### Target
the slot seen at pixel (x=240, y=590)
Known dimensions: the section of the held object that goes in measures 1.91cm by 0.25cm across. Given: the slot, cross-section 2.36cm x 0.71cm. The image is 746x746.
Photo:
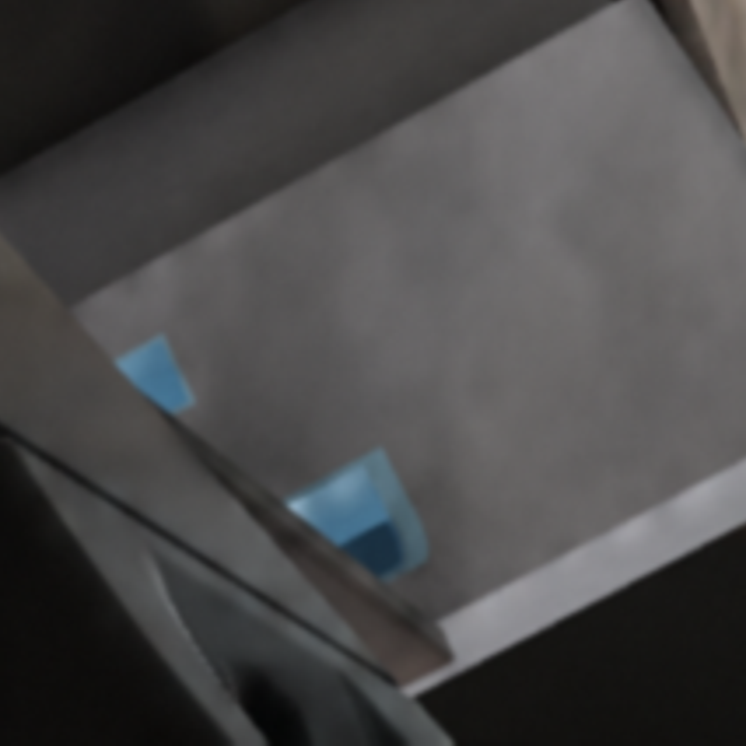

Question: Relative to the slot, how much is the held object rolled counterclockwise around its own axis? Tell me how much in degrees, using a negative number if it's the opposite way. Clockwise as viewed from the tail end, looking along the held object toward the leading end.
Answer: -0.1

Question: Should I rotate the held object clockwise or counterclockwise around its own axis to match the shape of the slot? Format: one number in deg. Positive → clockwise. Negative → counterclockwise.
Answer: -0.1

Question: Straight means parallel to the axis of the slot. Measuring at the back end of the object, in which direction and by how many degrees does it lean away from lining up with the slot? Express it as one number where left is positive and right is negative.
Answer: +9.0°

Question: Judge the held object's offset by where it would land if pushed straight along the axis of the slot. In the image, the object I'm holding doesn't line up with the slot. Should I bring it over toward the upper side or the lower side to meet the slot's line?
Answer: upper

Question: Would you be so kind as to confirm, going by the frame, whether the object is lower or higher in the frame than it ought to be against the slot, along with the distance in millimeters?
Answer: Lower, 8.6 mm

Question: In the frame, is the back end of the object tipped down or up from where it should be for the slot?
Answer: up

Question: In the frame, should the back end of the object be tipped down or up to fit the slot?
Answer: down

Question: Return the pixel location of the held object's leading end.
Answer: [326, 714]

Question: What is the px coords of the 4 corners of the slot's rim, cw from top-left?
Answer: [76, 619], [363, 465], [411, 560], [116, 716]

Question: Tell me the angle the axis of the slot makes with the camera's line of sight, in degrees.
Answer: 16.0

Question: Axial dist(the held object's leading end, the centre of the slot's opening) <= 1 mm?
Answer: No

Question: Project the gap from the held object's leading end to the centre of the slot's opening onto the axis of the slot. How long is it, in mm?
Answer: 7.5 mm

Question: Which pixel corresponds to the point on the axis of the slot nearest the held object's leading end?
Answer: [211, 578]

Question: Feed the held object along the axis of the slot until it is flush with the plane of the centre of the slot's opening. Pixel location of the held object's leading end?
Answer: [351, 721]
